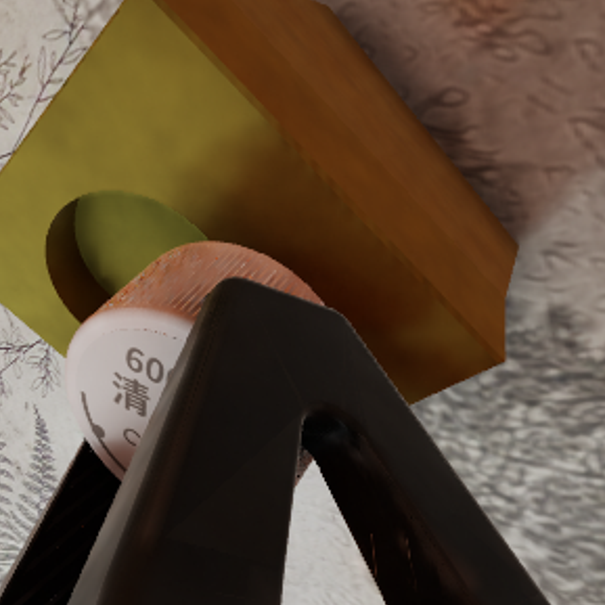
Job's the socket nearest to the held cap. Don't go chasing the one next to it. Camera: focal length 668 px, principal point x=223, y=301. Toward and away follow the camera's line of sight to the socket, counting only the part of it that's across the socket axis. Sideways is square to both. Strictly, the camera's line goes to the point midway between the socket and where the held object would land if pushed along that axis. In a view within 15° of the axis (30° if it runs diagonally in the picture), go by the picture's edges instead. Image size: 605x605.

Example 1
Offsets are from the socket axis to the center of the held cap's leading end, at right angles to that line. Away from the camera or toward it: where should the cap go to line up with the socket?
Away from it

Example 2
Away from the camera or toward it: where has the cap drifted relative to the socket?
Toward it

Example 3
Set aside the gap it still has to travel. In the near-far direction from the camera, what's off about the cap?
It's too near the camera.

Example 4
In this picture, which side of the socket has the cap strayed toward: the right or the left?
It has strayed toward the right.

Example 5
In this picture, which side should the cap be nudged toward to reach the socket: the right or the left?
It should be nudged toward the left.

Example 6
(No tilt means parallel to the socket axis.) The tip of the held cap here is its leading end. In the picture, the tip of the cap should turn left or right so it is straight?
left
